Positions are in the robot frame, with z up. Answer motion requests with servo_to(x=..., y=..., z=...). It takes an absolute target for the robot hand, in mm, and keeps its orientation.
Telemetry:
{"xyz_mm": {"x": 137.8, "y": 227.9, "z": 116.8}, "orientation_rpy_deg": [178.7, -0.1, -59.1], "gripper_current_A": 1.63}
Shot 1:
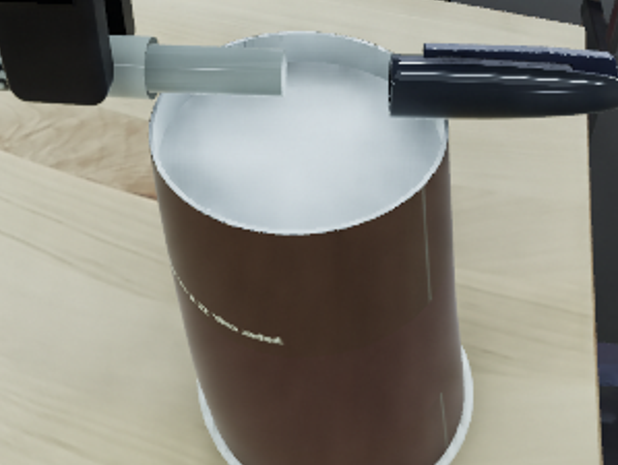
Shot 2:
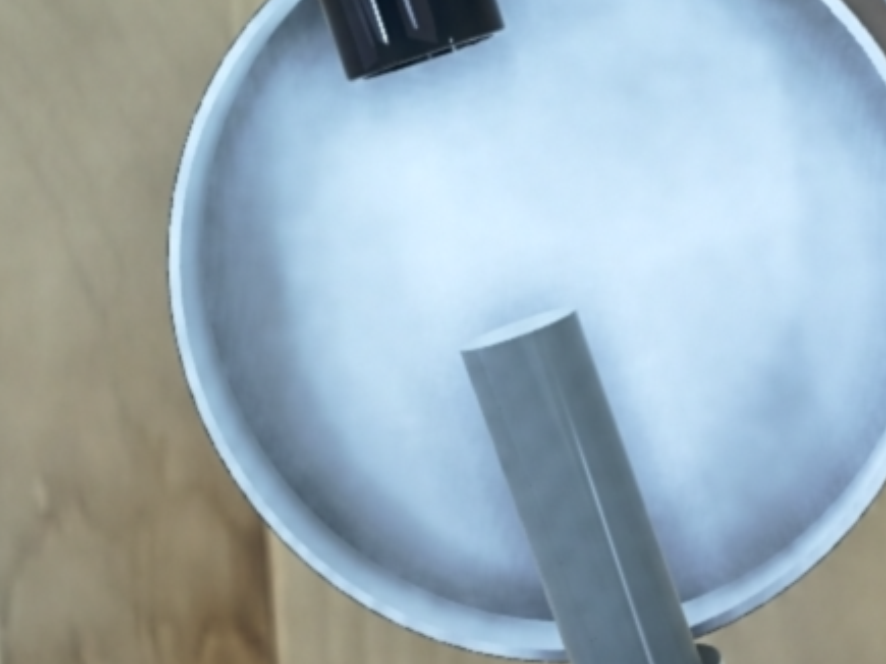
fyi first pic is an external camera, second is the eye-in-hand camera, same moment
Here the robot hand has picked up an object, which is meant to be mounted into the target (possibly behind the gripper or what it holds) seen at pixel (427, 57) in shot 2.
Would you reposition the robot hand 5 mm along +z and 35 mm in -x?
servo_to(x=102.8, y=227.9, z=121.8)
